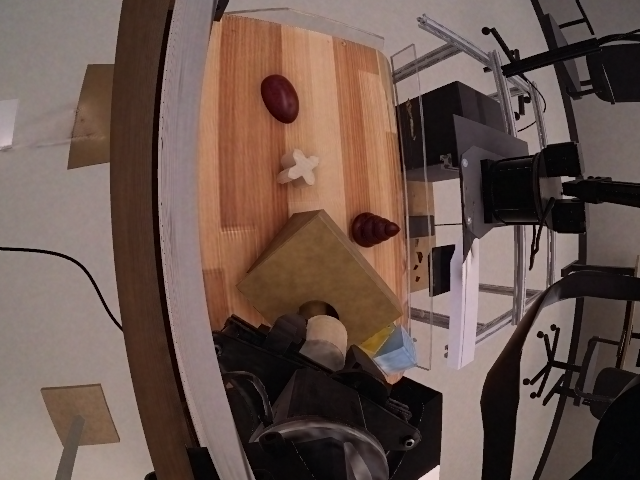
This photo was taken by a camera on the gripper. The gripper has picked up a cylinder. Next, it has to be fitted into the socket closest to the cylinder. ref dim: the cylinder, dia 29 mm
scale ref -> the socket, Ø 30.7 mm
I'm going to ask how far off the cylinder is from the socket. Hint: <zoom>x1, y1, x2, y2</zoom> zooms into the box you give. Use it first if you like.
<zoom>260, 290, 380, 410</zoom>
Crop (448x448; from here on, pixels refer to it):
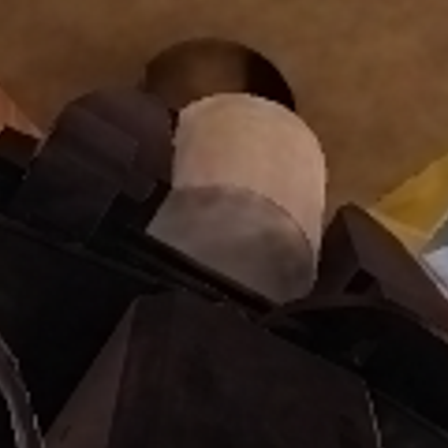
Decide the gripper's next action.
Shift the cylinder 6.9 mm left and 2.1 mm away from the camera. Then push it straight in.
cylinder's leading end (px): [239, 168]
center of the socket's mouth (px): [212, 114]
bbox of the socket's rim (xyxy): [131, 38, 295, 185]
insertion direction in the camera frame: [0.12, -0.20, 0.97]
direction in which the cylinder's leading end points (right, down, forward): [0.12, -0.21, 0.97]
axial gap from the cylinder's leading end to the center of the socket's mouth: 20.9 mm
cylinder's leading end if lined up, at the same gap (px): [196, 168]
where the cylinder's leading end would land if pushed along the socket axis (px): [251, 113]
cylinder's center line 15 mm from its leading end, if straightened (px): [228, 213]
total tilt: 0.7°
